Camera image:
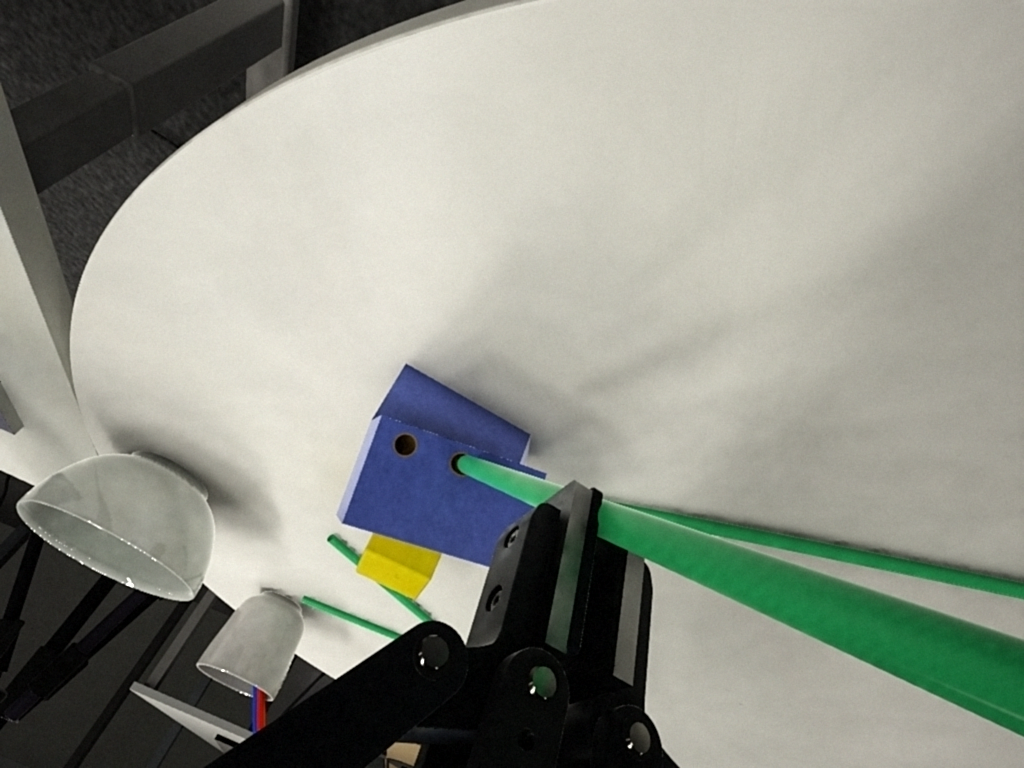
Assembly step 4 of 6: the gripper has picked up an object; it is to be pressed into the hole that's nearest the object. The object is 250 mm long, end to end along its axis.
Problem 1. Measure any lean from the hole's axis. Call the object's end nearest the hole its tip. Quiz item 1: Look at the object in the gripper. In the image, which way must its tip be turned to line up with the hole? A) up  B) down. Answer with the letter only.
B
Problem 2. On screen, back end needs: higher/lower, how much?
Higher, 5°
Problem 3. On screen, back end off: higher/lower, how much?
Lower, 5°
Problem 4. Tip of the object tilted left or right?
Right
